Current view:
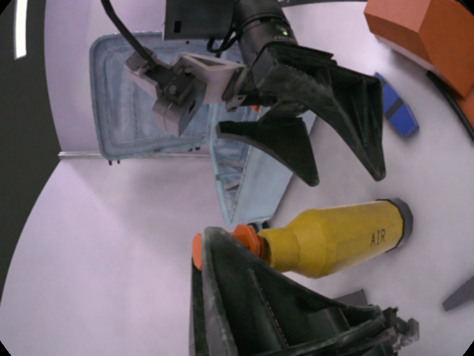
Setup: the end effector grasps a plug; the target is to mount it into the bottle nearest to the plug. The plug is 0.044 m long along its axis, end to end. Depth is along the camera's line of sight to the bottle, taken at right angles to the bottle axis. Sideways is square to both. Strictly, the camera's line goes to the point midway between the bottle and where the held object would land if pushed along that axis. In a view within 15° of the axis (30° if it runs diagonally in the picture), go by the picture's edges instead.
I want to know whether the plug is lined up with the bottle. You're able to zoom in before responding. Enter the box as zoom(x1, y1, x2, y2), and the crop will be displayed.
zoom(180, 190, 300, 310)
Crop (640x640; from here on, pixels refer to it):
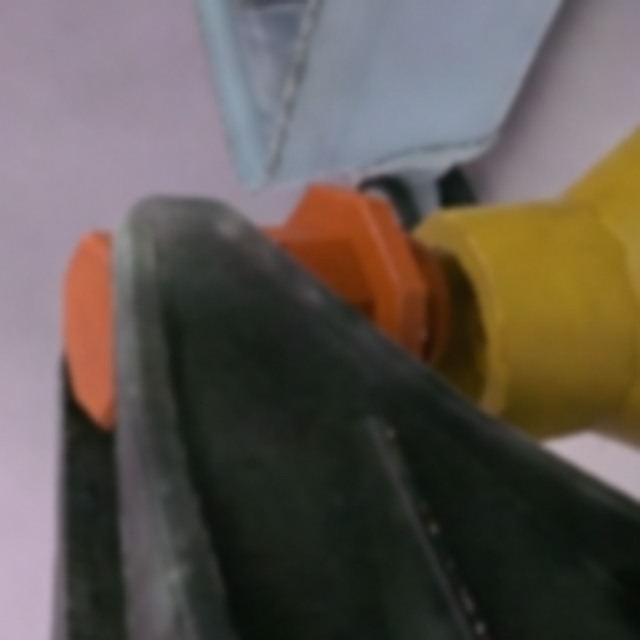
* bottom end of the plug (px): [407, 304]
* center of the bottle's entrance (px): [445, 336]
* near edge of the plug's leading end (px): [452, 296]
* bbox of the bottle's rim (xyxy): [412, 250, 484, 423]
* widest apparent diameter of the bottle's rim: 175 px
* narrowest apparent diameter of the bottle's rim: 71 px
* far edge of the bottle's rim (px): [413, 339]
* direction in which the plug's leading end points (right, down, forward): [0.87, 0.09, 0.48]
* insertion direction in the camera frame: [0.96, 0.00, 0.29]
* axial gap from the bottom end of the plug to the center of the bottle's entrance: 5.0 mm
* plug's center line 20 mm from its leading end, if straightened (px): [263, 319]
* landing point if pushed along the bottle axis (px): [440, 299]
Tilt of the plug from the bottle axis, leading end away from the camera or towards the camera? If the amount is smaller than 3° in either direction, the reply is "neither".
away
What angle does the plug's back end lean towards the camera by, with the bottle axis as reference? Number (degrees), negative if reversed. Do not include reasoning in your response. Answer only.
13
